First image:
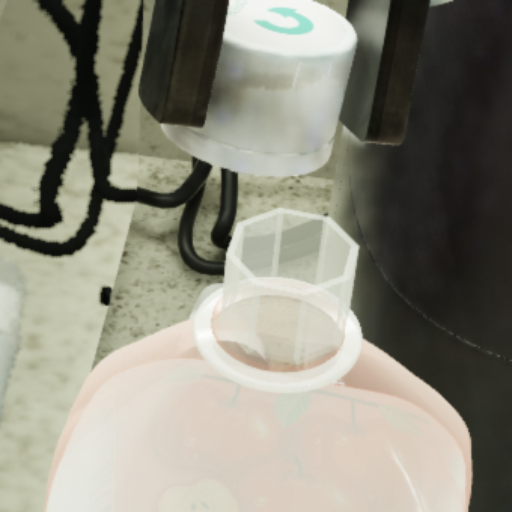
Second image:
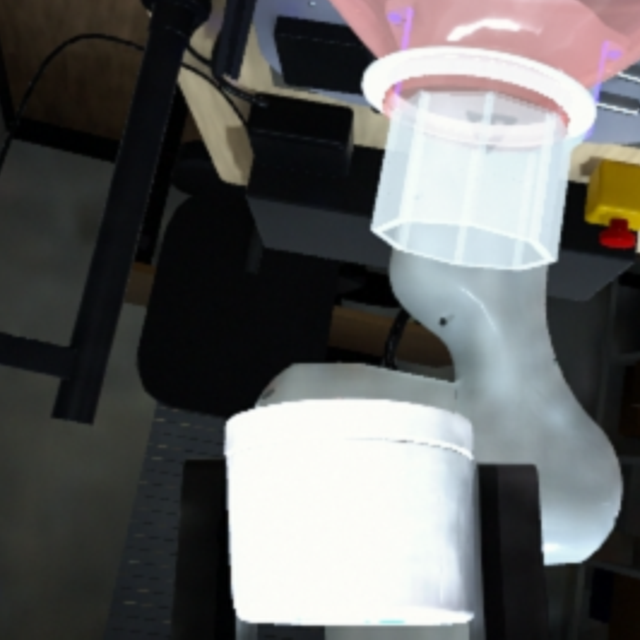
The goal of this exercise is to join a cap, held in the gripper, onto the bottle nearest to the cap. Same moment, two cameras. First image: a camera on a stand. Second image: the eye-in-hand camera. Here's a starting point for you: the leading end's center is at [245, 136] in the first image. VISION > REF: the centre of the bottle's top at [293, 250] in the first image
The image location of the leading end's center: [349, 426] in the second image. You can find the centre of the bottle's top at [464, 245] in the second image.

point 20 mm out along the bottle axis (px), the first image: [303, 166]
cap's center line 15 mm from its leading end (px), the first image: [263, 60]
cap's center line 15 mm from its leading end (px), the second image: [347, 550]
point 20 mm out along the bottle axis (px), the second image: [440, 394]
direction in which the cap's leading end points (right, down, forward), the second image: [0.00, -0.91, 0.41]
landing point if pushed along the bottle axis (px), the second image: [384, 229]
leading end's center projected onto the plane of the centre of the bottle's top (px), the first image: [234, 247]

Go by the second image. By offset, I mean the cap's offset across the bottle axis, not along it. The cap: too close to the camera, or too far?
Too close

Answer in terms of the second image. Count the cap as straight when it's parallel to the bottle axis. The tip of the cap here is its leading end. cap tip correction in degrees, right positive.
9.8

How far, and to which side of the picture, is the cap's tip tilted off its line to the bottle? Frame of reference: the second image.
9.8° to the left

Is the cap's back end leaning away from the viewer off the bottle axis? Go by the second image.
no

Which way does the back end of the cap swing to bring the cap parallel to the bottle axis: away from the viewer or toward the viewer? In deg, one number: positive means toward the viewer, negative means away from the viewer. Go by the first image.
11.5
